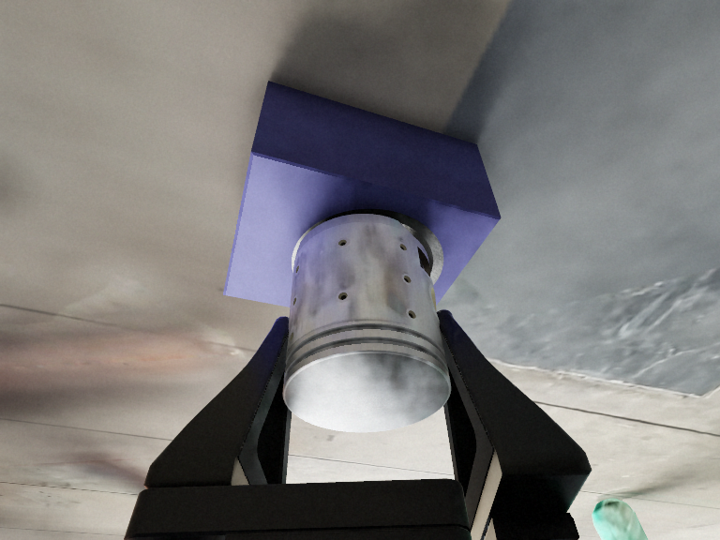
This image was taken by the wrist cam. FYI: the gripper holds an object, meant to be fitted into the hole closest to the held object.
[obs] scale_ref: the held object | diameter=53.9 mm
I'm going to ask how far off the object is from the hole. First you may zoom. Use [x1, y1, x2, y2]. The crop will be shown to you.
[190, 80, 560, 450]
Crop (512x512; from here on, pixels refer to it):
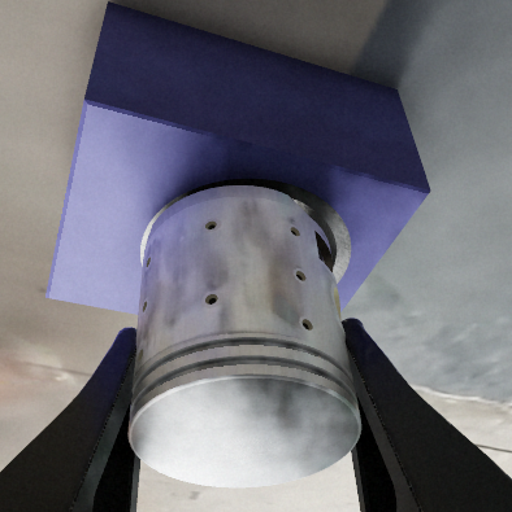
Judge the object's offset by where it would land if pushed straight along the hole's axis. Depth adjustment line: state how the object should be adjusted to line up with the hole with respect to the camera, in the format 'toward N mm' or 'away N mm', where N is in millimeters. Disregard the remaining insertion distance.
away 5.6 mm
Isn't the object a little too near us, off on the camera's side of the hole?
Yes
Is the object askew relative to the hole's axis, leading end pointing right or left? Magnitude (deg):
1° left
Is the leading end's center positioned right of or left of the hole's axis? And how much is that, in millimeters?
2.6 mm left
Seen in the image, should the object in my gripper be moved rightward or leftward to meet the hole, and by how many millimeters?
Rightward, 2.6 mm
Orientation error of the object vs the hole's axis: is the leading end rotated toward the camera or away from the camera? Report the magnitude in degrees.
0°
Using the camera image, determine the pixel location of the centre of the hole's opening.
(245, 258)
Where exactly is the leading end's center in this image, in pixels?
(237, 255)
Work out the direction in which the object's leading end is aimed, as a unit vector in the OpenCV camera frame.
[-0.03, -0.74, 0.68]
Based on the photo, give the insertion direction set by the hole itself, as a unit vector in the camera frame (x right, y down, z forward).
[-0.02, -0.74, 0.67]
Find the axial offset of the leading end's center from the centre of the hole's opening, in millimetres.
3.8
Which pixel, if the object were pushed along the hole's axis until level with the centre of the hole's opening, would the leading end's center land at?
(236, 246)
